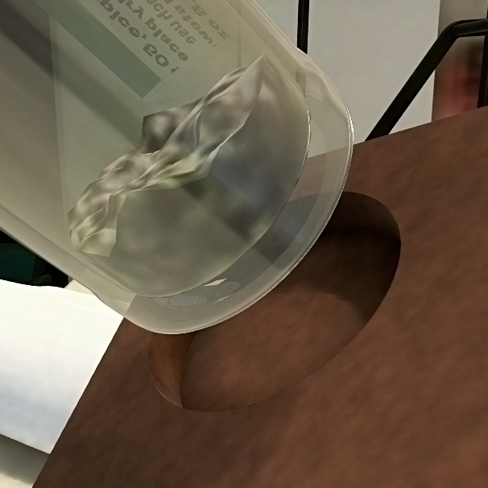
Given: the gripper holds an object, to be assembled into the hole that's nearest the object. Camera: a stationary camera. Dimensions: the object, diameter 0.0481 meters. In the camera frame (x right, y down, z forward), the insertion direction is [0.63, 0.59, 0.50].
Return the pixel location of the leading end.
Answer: [225, 207]
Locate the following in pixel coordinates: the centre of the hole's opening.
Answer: [262, 296]
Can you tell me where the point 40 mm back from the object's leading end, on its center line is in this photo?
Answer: [43, 50]
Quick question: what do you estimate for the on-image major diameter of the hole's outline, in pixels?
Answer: 292 px
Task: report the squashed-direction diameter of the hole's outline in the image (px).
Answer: 161 px
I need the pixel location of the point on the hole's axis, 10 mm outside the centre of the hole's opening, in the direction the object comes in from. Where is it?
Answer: [231, 258]
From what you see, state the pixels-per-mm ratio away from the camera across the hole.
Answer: 3.2
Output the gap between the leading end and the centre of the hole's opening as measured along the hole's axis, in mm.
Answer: 18.1 mm
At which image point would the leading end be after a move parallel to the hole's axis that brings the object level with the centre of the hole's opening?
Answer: [281, 279]
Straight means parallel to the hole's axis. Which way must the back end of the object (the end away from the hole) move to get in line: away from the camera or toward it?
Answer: Away from the camera
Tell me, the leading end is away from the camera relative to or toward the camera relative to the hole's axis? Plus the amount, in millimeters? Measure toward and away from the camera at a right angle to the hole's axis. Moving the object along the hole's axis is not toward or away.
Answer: Away, 0.5 mm
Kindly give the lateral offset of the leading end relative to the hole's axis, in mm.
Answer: 4.3 mm
